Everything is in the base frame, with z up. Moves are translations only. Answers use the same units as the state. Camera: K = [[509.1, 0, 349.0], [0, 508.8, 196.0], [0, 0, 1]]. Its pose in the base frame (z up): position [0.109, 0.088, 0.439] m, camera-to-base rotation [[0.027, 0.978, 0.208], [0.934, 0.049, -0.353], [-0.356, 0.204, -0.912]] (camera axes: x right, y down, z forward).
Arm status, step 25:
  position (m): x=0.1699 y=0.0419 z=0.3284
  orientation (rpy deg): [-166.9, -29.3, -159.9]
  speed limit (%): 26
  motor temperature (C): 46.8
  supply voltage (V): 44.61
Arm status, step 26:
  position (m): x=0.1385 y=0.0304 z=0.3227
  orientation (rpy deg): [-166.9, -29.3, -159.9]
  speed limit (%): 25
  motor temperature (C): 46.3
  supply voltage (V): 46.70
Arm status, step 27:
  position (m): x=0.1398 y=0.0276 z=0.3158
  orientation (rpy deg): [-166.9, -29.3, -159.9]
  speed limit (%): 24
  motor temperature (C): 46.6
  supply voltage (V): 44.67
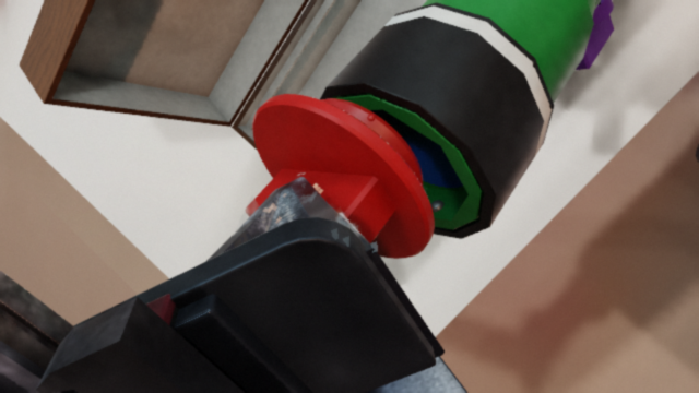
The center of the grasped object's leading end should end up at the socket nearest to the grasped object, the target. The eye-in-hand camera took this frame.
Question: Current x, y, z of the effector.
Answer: x=0.1398 y=0.0276 z=0.3158

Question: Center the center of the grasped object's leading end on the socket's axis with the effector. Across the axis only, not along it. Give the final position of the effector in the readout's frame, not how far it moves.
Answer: x=0.1474 y=0.0339 z=0.3127

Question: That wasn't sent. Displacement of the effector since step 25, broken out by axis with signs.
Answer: x=-0.0301 y=-0.0143 z=-0.0126

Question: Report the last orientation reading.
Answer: [-166.9, -29.3, -159.9]
